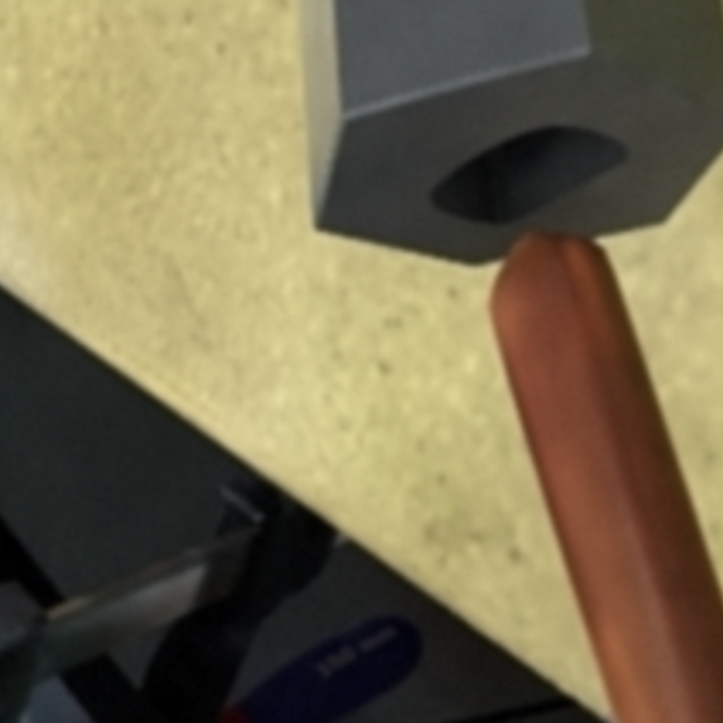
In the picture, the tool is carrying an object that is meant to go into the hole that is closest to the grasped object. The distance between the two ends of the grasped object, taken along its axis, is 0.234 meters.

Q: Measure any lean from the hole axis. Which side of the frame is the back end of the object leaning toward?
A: Right
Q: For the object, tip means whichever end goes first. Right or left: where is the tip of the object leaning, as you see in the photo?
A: left
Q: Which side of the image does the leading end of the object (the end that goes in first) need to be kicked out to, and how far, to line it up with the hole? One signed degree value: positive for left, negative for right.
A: -9°
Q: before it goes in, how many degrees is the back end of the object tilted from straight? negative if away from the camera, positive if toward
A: +3°
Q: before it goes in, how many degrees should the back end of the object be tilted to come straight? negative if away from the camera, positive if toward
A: -3°
